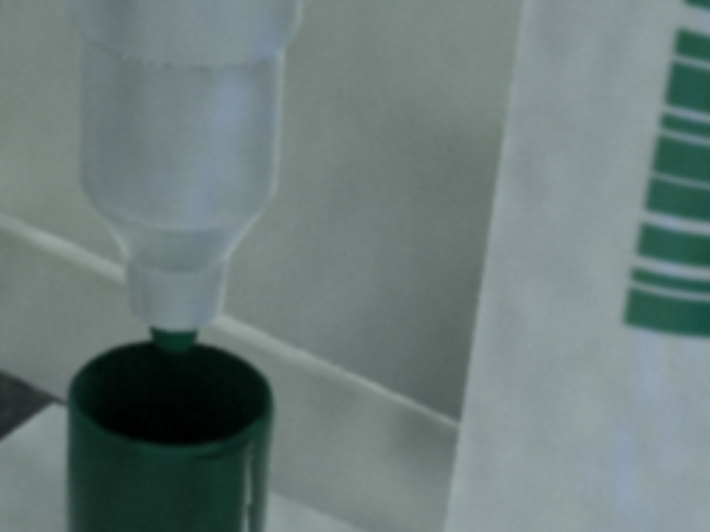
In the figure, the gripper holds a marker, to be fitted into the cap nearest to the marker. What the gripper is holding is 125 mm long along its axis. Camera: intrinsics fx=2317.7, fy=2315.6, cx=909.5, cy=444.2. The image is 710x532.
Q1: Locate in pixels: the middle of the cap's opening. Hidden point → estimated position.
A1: [173, 394]
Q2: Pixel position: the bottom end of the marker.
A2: [173, 347]
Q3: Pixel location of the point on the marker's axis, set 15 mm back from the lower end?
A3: [179, 188]
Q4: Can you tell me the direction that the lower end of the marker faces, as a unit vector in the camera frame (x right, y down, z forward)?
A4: [-0.22, 0.77, 0.60]
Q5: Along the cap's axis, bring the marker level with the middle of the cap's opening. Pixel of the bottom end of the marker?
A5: [170, 397]
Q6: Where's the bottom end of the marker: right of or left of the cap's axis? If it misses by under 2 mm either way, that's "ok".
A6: ok
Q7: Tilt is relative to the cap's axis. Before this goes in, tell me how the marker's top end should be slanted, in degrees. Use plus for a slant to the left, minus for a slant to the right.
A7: -2°
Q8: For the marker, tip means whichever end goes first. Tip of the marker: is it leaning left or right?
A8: Right.
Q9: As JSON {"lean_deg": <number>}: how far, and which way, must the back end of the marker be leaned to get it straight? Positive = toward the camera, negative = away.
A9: {"lean_deg": -3}
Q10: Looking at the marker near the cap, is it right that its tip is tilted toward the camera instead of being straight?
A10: No
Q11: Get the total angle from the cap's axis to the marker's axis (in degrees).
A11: 4 degrees
